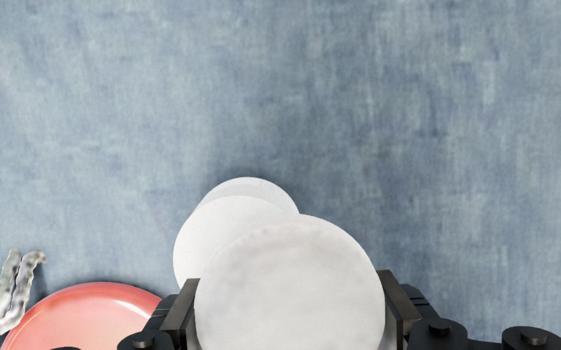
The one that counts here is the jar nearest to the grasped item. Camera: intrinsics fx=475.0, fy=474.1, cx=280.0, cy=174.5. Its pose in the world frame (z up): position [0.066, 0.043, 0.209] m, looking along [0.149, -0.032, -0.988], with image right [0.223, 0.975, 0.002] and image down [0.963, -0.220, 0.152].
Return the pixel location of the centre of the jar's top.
[240, 261]
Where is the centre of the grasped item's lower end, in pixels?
[289, 299]
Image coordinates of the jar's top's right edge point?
[307, 267]
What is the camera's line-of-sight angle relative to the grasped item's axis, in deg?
25 deg
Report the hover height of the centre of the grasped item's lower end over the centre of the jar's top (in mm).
33.2 mm
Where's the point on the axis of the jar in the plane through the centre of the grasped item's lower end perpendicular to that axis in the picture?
[230, 299]
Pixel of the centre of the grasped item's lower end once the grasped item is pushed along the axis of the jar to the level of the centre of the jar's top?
[287, 261]
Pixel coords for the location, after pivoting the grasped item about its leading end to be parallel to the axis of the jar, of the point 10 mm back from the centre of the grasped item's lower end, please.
[289, 315]
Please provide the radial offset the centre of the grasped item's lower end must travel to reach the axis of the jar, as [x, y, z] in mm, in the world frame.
[-3.9, -16.4, 0.0]
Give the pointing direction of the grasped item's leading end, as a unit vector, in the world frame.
[-0.02, 0.01, -1.00]
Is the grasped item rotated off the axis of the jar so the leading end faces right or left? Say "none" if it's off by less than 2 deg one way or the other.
none
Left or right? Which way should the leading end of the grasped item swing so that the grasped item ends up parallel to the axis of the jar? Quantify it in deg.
0 deg
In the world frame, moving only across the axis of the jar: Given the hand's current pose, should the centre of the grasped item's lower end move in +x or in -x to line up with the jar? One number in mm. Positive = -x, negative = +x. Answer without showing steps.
3.9
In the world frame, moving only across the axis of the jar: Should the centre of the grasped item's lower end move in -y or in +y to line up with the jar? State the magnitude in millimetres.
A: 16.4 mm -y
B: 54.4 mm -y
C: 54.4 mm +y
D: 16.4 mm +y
A
